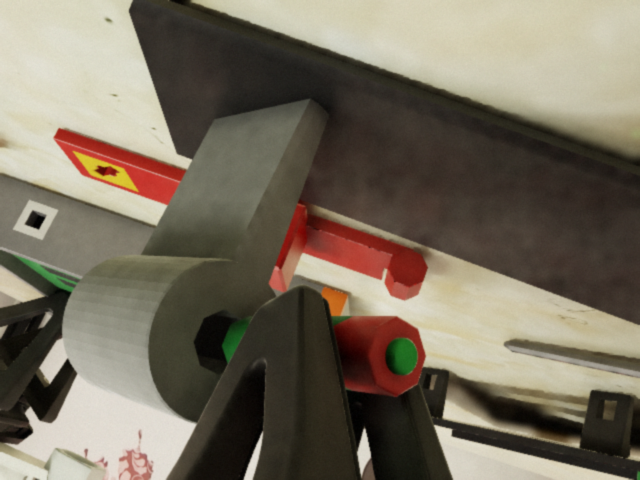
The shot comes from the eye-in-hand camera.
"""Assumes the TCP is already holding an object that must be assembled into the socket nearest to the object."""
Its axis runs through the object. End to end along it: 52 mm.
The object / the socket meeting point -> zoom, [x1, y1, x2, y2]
[80, 200, 360, 480]
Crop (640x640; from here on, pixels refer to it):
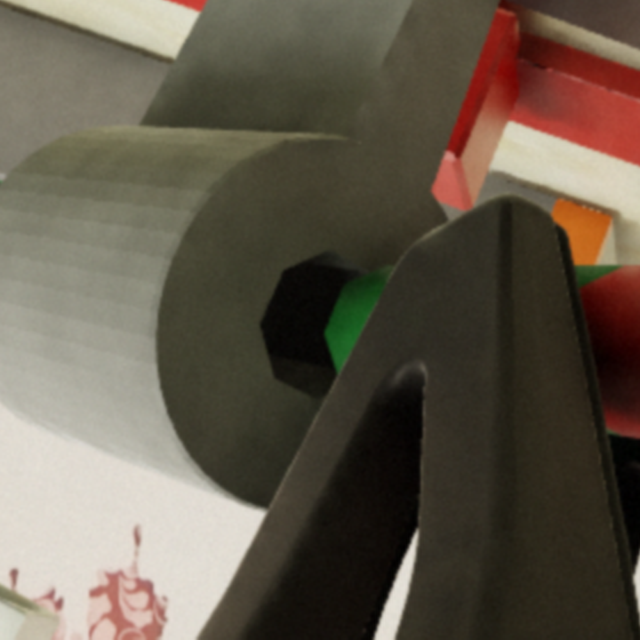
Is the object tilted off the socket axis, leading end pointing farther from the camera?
Yes
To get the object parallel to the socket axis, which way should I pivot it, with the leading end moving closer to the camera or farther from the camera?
Closer
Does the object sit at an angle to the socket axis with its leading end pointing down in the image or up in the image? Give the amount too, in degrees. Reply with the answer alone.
3 degrees down
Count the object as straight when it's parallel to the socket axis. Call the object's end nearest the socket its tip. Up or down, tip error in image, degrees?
Down 3°
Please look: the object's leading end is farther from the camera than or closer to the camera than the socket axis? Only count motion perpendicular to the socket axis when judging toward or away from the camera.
Farther
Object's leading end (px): x=382, y=333
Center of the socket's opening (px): x=323, y=324
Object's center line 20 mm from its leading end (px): x=496, y=341
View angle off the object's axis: 29 degrees
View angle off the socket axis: 35 degrees
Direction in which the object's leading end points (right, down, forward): [-0.57, 0.09, 0.81]
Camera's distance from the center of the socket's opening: 15.5 cm
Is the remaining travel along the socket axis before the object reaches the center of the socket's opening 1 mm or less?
Yes
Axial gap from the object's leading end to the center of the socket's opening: 0.9 mm
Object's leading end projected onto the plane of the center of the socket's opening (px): x=376, y=332
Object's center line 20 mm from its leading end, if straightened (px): x=518, y=359
